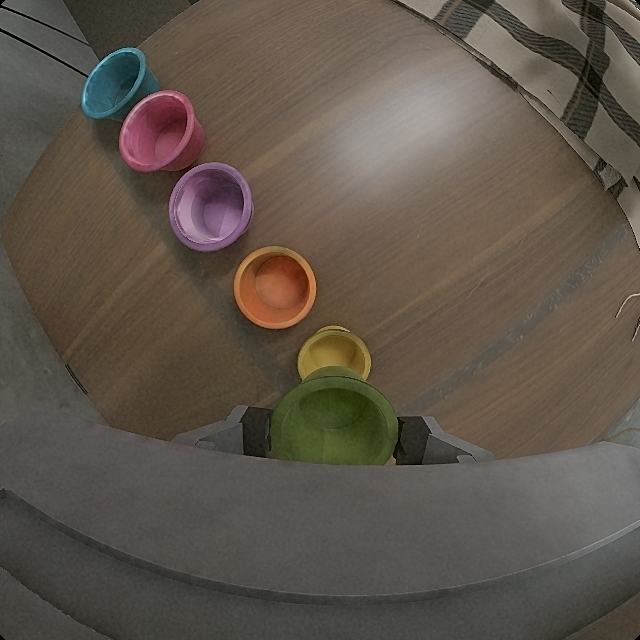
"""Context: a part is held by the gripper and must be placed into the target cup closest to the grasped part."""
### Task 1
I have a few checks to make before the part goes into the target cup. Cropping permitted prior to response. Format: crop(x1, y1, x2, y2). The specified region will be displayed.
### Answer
crop(240, 260, 460, 480)
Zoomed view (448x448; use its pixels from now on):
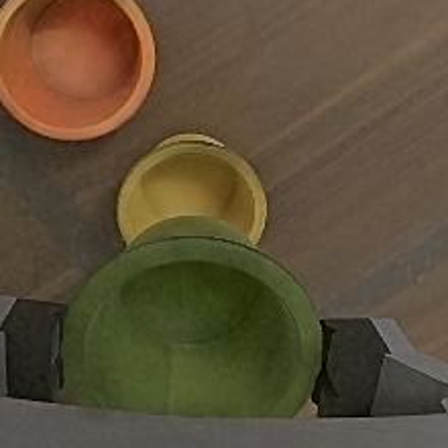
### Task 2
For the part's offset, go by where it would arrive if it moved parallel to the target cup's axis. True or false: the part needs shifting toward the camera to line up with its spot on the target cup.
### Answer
False
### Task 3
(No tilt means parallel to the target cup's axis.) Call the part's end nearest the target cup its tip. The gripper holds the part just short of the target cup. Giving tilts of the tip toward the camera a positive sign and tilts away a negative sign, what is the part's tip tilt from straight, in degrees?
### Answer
-5°
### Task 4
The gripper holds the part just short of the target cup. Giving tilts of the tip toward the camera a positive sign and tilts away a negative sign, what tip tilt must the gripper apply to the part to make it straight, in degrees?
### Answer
+5°
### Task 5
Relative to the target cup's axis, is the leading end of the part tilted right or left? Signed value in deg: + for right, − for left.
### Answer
+1
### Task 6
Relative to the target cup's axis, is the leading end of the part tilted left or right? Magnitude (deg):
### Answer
1° right
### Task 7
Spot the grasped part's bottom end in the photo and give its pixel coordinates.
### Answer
[191, 284]
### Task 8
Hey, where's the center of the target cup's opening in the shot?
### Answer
[191, 214]
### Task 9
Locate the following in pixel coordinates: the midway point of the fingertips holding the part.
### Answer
[191, 341]
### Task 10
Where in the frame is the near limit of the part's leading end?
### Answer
[189, 213]
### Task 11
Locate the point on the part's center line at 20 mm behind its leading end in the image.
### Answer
[192, 321]
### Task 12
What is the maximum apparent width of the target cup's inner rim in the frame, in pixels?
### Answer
126
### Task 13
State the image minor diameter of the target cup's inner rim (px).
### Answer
115
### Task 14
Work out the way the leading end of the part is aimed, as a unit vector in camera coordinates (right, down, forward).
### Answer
[0.04, -0.15, 0.99]
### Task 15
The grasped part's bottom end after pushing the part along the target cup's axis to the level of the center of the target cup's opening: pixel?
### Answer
[188, 177]
